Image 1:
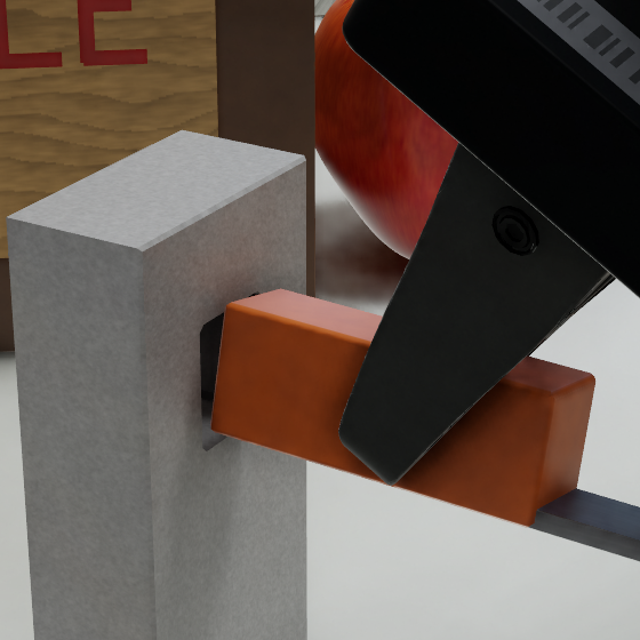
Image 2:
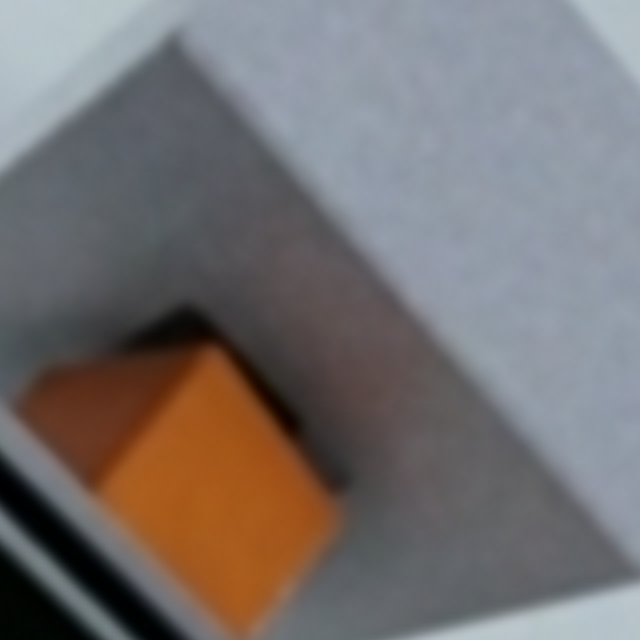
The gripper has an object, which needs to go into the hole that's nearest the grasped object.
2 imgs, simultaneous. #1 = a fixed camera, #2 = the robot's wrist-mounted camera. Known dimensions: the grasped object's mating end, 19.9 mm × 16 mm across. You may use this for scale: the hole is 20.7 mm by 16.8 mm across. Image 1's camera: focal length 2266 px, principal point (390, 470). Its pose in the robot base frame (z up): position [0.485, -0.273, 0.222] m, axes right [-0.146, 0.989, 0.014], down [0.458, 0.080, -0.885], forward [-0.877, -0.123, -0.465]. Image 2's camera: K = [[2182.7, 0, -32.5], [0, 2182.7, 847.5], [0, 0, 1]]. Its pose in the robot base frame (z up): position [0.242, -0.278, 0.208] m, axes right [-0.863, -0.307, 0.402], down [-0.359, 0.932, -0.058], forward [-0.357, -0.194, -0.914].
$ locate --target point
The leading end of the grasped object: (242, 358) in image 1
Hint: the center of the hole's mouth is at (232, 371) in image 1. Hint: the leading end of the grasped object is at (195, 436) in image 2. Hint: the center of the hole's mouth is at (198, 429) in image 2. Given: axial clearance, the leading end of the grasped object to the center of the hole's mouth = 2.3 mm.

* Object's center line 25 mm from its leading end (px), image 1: (389, 400)
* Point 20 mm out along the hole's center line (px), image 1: (347, 401)
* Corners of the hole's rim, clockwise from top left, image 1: (199, 327), (261, 288), (262, 412), (202, 454)
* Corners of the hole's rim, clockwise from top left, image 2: (51, 379), (192, 298), (360, 484), (203, 541)
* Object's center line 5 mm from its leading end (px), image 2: (152, 488)
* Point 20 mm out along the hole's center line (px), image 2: (30, 633)
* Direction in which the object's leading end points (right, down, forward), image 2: [0.60, -0.75, 0.28]
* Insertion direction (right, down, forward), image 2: [0.59, -0.74, 0.31]
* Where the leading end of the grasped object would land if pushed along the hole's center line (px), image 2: (214, 413)
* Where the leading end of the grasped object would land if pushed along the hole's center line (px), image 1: (229, 354)
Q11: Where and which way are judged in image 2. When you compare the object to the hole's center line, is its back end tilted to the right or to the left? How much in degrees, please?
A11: 0°
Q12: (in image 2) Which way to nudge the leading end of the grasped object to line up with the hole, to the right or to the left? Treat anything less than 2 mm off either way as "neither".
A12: neither
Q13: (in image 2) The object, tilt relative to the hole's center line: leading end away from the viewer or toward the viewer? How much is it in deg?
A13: 2° toward
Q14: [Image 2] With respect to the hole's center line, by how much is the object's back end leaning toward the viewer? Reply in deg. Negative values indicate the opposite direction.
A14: -2
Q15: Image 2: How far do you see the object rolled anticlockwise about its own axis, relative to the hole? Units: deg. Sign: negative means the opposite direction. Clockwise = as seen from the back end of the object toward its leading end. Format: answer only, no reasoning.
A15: -12
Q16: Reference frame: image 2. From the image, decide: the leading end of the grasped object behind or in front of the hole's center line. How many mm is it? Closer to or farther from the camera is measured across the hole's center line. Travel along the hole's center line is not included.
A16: 2.9 mm in front
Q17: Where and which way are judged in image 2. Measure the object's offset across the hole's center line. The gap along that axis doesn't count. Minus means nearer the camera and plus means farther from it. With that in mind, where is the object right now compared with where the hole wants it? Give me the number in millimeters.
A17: -2.9 mm
